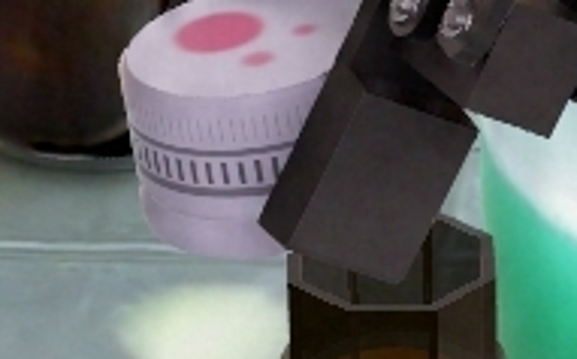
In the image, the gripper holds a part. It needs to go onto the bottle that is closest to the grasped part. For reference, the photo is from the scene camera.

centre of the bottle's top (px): (392, 258)
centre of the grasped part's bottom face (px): (277, 191)
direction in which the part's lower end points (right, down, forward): [0.15, 0.88, 0.46]
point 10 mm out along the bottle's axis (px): (390, 175)
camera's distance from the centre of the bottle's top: 48.6 cm
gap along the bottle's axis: 3.8 mm
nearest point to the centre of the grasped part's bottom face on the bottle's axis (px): (391, 227)
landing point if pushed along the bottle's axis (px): (278, 222)
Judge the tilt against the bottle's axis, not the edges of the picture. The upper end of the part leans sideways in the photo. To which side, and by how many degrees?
Left, 7°
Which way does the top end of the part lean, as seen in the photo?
Left
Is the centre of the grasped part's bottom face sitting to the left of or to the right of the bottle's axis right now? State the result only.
left
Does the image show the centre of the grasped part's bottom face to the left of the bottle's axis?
yes
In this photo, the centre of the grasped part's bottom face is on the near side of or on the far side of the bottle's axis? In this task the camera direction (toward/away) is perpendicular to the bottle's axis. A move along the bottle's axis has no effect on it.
far side
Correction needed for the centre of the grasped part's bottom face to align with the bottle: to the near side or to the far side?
near side
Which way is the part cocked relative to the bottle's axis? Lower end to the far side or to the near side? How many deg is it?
near side, 1°
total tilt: 8°
